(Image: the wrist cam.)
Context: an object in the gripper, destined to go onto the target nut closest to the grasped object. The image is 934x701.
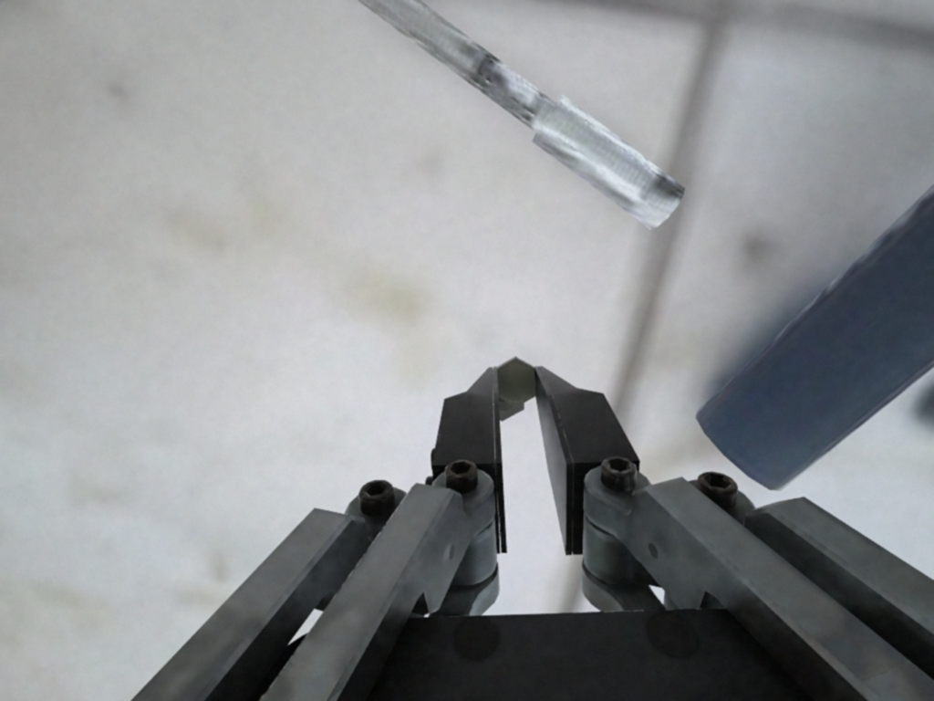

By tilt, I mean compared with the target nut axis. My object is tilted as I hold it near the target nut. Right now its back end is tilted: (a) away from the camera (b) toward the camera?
b

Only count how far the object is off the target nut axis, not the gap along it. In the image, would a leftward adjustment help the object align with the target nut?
Yes

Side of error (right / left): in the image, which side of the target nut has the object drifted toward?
Right

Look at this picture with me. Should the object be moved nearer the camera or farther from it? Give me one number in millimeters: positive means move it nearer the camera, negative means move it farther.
-6.6 mm

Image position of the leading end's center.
(515, 379)

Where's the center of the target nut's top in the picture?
(502, 398)

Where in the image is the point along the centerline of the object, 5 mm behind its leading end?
(516, 383)

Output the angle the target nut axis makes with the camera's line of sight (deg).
22°

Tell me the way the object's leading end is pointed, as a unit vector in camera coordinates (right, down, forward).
[0.05, -0.15, 0.99]

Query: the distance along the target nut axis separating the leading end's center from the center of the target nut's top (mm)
3.0 mm

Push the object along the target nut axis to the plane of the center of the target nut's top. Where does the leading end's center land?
(514, 376)

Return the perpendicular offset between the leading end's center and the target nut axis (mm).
8.3 mm
